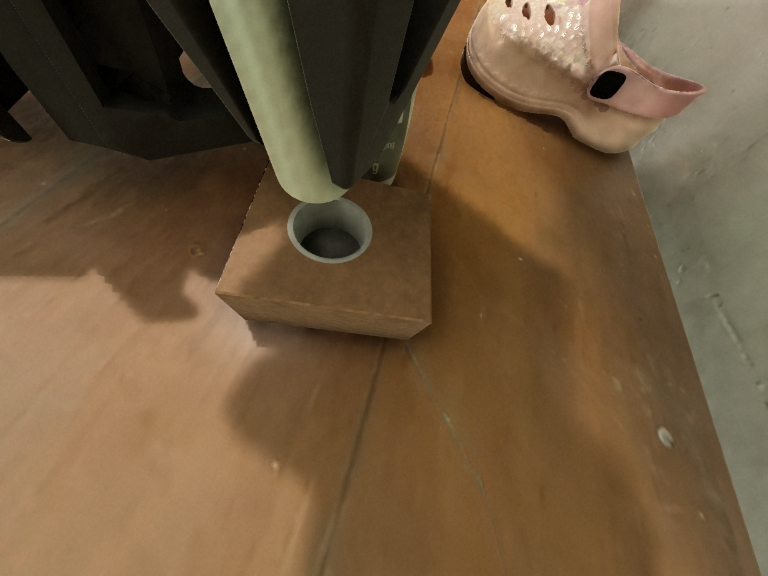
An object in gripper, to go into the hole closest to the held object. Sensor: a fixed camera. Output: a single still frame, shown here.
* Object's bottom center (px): (316, 168)
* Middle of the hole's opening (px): (331, 227)
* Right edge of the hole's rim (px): (367, 228)
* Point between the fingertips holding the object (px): (317, 151)
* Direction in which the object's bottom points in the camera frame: [-0.09, 0.20, 0.98]
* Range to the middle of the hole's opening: 7.9 cm
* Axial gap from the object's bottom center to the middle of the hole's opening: 24 mm
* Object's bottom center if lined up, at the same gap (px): (332, 162)
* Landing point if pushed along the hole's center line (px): (320, 233)

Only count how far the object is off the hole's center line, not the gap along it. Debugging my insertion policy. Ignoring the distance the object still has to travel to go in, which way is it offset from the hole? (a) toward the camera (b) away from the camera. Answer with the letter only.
a

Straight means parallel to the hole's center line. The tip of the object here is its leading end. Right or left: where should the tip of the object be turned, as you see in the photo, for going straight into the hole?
left

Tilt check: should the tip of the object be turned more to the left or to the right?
left

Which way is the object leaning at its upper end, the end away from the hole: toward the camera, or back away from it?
Toward the camera

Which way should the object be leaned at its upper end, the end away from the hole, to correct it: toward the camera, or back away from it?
Back away from it
